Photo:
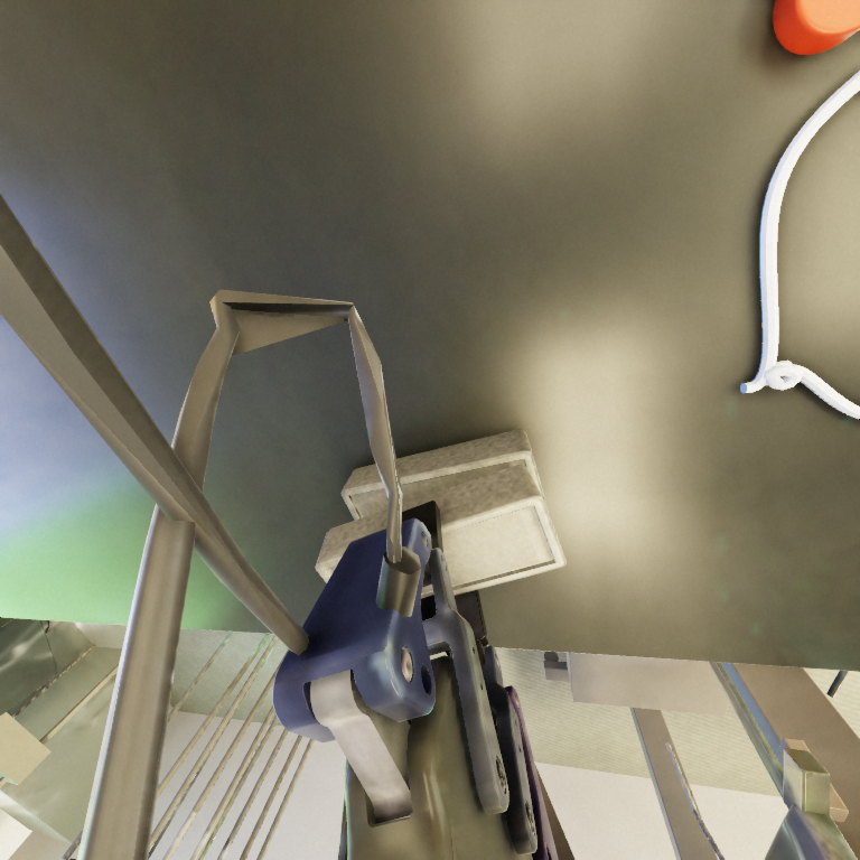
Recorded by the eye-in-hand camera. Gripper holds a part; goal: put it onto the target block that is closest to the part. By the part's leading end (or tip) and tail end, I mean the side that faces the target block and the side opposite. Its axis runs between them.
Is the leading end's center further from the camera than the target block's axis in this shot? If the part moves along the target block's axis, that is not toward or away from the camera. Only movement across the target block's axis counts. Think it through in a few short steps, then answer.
Leading end at (435, 526), target block at (438, 504)
Gap along the axis ≈ 11.2 mm
Pushed straight on, it lands at (438, 514)
Its miss has a component of 9.3 px further from the camera
Scale that way ≈ 1.27 px/mm
Offset = 9.3 / 1.27 = 7.3 mm
So: yes

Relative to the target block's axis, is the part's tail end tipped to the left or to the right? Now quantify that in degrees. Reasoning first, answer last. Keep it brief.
Leading end at (435, 526)
10 mm back along its center line: (434, 538)
If it were straight, that would be at (432, 537)
The difference has a component of 2.6 px to the right
At about 1.74 px/mm, that's 2.6 / 1.74 = 1.5 mm
Its tail end leans asin(1.5 / 10) = 9° that way, so its leading end points to the left
So: right, 9 degrees

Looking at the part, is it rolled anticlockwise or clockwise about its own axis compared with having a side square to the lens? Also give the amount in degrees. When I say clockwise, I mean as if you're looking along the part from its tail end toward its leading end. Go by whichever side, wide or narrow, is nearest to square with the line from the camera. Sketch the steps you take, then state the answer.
Across its leading end, its midline runs from (347, 553) to (535, 494)
Square to the camera, that would run from (334, 520) to (538, 532)
So it's rolled about 26° anticlockwise
So: anticlockwise, 26 degrees

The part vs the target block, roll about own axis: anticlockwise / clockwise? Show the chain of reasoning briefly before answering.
Across its leading end, its midline runs from (347, 553) to (535, 494)
Matched to the target block, that would run from (344, 549) to (537, 500)
So it's rolled about 4° anticlockwise
So: anticlockwise

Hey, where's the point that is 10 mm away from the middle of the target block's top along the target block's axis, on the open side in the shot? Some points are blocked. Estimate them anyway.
(435, 515)

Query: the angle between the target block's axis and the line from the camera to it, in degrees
38 degrees

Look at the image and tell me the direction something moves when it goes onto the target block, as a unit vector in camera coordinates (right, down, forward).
[0.20, -0.39, 0.90]

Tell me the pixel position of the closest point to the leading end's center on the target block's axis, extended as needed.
(435, 516)
